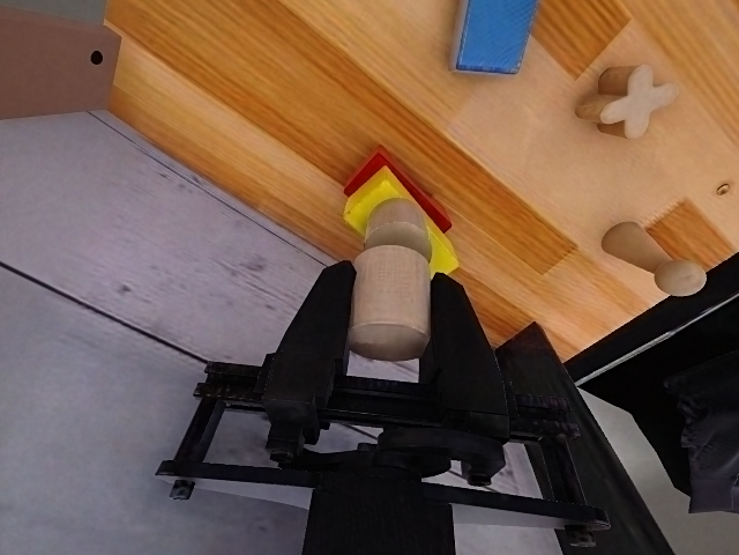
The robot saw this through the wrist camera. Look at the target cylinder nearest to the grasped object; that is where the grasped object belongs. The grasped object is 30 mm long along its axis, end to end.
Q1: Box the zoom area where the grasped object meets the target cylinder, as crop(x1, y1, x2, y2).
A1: crop(290, 200, 500, 410)
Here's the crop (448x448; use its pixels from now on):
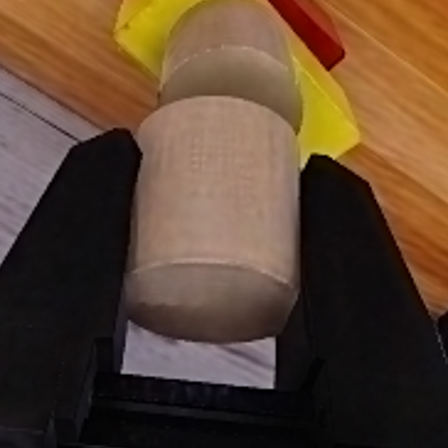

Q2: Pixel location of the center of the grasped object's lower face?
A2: [216, 149]

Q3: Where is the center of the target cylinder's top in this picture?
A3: [229, 114]

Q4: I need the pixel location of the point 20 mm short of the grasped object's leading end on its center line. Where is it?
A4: [210, 249]

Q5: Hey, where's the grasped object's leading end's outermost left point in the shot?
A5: [134, 148]

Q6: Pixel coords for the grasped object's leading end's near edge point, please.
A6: [211, 93]

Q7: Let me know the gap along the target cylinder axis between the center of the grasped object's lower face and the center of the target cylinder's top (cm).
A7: 1.31

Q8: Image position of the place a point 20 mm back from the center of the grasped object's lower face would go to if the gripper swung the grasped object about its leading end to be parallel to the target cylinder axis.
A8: [216, 217]

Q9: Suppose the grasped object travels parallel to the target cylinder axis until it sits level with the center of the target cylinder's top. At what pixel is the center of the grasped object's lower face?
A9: [215, 114]

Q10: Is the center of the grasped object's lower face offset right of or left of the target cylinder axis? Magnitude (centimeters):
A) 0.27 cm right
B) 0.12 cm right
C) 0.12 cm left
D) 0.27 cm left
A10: D

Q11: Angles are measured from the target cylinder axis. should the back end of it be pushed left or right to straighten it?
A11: right

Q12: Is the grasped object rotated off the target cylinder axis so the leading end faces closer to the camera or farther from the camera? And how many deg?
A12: 21° closer

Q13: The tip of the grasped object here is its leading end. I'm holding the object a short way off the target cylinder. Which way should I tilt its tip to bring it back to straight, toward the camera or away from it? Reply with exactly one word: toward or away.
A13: away
